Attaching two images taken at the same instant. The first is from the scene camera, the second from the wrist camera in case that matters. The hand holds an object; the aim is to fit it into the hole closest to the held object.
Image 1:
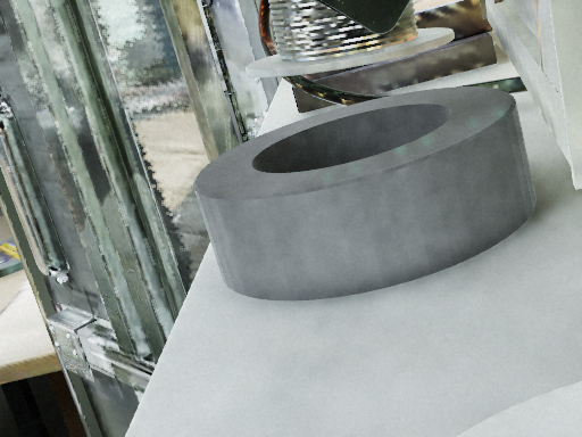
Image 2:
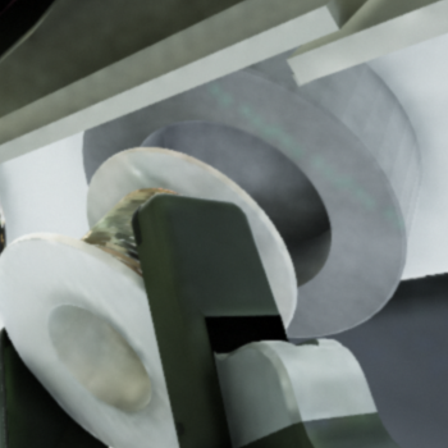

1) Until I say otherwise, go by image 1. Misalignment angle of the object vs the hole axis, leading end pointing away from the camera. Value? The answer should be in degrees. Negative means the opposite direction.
-2
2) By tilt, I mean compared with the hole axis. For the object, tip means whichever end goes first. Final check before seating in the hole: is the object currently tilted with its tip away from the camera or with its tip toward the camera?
It is tilted with its tip 2° toward the camera.
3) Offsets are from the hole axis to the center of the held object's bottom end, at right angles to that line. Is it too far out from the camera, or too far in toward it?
Too far in toward the camera, 2.8 mm.
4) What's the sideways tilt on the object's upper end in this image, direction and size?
Right, 5°
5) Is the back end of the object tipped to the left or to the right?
right
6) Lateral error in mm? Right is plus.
4.9 mm
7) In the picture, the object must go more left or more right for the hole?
More left
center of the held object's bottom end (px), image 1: (349, 55)
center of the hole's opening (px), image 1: (350, 136)
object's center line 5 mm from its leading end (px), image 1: (346, 35)
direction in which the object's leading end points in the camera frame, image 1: [0.18, 0.95, 0.25]
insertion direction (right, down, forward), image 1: [0.27, 0.92, 0.28]
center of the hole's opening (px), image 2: (224, 211)
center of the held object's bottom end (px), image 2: (184, 250)
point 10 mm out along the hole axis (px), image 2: (207, 238)
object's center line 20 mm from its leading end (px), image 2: (131, 315)
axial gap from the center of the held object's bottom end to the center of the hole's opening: 20.1 mm
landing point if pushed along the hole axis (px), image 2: (220, 192)
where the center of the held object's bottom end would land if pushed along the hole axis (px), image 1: (369, 133)
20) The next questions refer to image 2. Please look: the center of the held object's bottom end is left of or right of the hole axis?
left
